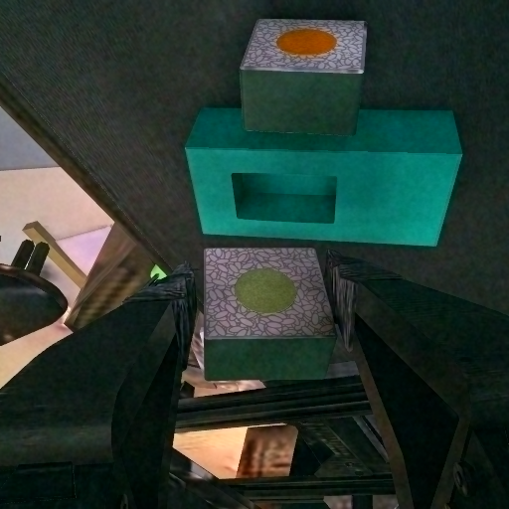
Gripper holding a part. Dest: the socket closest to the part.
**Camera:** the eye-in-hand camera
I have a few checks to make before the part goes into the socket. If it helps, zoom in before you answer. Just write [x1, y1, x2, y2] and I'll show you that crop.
[160, 110, 460, 410]
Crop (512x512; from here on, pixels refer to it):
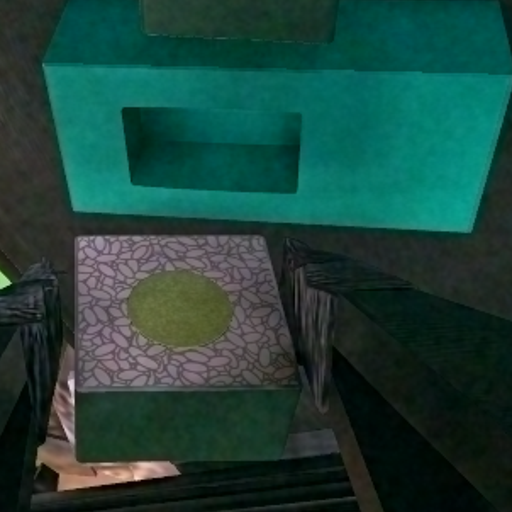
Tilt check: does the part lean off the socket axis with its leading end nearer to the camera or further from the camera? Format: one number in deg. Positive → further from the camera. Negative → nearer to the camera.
5
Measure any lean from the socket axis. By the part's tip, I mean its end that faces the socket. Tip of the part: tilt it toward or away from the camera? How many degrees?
Toward, 5°
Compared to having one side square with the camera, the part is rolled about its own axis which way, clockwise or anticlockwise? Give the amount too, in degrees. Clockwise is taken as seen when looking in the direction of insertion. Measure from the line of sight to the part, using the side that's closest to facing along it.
Clockwise, 8 degrees
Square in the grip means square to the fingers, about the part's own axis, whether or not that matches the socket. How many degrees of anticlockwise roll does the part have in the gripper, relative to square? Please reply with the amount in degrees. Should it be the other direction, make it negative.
-5
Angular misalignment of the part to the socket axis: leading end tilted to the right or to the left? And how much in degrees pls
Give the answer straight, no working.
Left, 12 degrees
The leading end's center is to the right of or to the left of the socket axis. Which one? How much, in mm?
Left, 5 mm
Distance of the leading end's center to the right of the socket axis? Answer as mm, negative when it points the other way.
-5
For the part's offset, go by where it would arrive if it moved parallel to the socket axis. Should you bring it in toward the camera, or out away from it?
In toward the camera
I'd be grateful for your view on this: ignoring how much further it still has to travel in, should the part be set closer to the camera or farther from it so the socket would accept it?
closer
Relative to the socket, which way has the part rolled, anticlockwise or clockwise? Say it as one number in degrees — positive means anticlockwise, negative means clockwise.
-8
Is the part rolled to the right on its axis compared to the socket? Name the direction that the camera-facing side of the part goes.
Yes
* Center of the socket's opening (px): (211, 151)
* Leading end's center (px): (166, 271)
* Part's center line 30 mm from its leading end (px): (179, 394)
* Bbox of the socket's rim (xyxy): [120, 105, 302, 194]
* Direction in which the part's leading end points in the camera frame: [-0.07, -0.69, 0.72]
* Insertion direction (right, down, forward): [0.15, -0.73, 0.67]
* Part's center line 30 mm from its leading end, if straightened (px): (142, 400)
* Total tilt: 13 degrees
